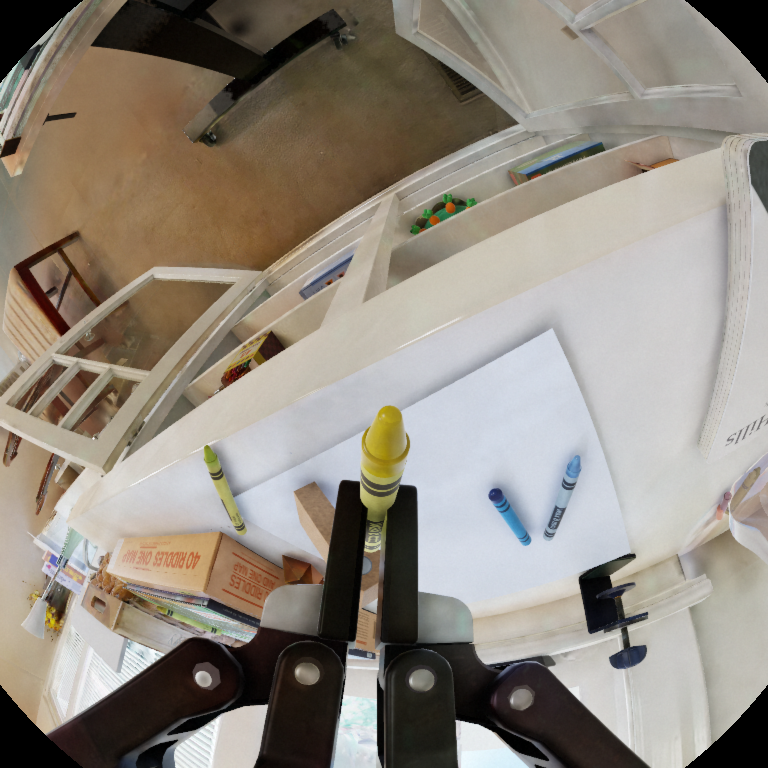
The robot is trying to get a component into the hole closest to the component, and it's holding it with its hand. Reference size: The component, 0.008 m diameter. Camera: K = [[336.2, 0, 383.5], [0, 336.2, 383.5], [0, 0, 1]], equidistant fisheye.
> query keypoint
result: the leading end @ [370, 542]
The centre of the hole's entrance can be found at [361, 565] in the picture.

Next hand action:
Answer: Swing the component's back end 12.8° away from the viewer, pivoting on its leading end. Shift the component 0.0024 m to the left. Then guide it straight in.
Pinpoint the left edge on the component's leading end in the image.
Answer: [360, 541]
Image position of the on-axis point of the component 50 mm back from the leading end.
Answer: [376, 504]
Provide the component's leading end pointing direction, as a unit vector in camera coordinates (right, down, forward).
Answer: [-0.07, 0.62, 0.78]
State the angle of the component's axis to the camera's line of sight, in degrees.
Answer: 11.2°
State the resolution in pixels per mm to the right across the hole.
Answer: 2.2
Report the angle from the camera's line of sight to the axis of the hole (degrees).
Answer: 20.0°
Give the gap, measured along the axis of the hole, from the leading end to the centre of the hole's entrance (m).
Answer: 0.0277 m
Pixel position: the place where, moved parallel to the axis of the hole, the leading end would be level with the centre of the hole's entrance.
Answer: [366, 566]
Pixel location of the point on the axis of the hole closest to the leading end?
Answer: [364, 541]
